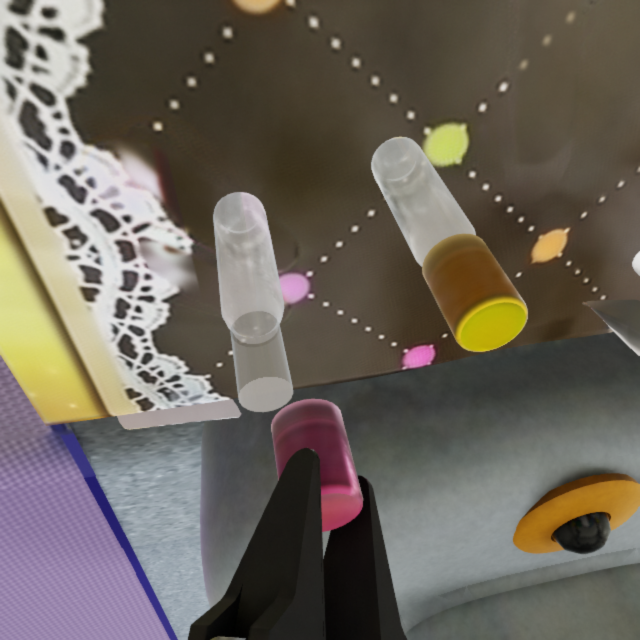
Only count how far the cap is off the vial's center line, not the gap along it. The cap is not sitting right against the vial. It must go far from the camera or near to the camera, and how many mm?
Near to the camera, by 9.1 mm.
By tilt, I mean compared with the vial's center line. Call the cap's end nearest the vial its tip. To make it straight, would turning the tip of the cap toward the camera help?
Yes
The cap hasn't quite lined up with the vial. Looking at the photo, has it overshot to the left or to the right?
It has overshot to the right.
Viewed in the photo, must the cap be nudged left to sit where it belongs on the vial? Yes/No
Yes
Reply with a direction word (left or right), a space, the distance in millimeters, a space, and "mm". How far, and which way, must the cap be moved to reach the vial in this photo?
left 8.0 mm
